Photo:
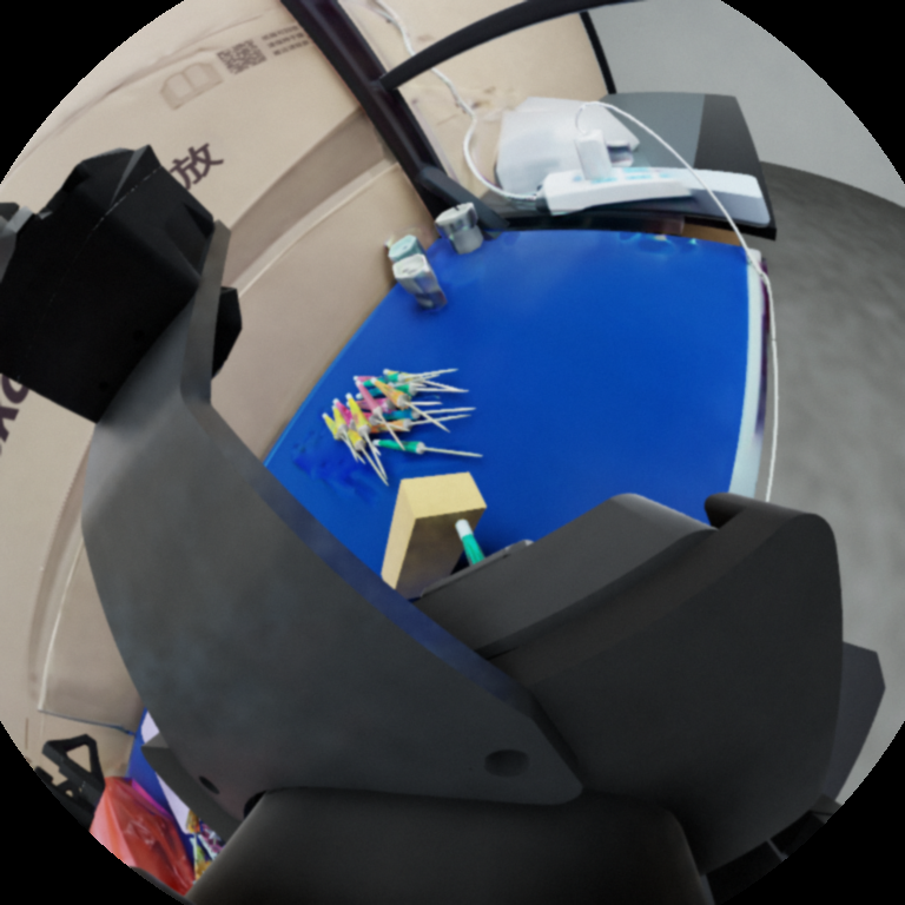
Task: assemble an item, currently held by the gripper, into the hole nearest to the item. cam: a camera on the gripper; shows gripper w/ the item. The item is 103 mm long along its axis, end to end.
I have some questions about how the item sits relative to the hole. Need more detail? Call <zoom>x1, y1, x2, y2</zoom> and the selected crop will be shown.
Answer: <zoom>410, 470, 530, 590</zoom>
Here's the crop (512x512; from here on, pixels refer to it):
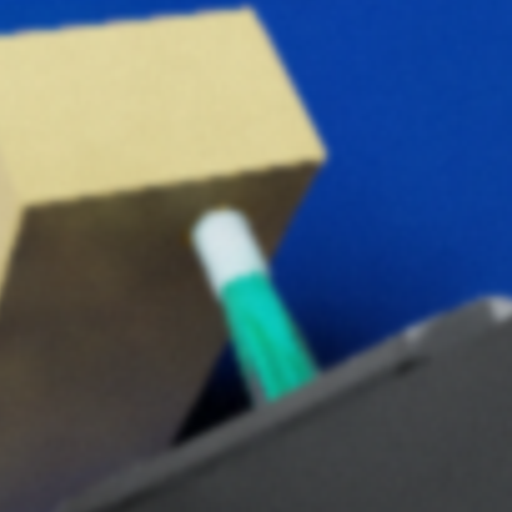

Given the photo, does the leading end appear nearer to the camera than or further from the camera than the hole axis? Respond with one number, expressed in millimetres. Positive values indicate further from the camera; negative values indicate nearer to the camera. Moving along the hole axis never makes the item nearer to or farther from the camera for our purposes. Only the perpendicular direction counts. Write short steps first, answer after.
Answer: Leading end at [215, 220], hole at [215, 227]
Gap along the axis ≈ 1.8 mm
Pushed straight in, it lands at [208, 205]
Its miss has a component of 23.5 px nearer to the camera
Scale that way ≈ 4.76 px/mm
Offset = 23.5 / 4.76 = 4.9 mm
Final answer: -4.9

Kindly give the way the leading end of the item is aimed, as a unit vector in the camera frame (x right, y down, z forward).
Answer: [-0.32, -0.67, 0.67]

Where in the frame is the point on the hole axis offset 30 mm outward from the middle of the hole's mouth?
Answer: [333, 489]

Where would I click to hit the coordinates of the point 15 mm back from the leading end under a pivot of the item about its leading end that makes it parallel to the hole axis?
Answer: [273, 350]
